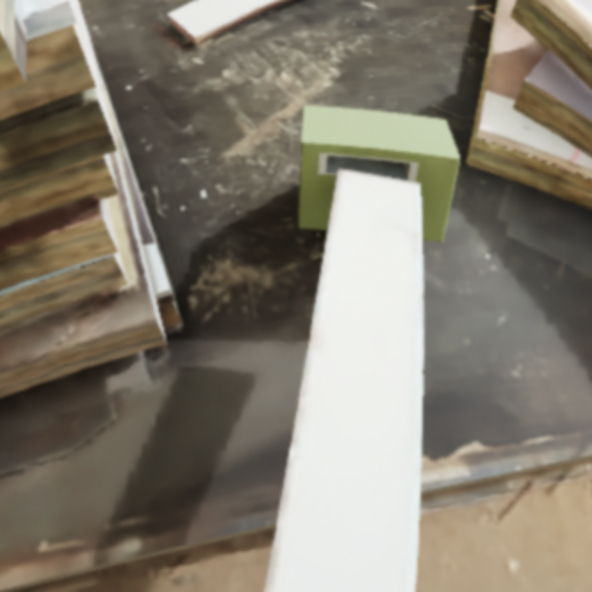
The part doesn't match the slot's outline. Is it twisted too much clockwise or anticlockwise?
clockwise
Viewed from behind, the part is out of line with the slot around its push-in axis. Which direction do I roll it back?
Counterclockwise
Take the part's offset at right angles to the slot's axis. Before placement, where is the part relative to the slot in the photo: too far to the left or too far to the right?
It's too far to the right.
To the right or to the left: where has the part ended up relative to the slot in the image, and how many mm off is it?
To the right, 3 mm
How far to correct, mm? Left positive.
3 mm
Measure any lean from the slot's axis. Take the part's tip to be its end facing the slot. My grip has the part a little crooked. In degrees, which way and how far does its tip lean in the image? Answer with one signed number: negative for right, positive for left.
-5°
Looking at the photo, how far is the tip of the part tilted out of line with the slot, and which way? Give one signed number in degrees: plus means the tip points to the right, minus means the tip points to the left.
5°
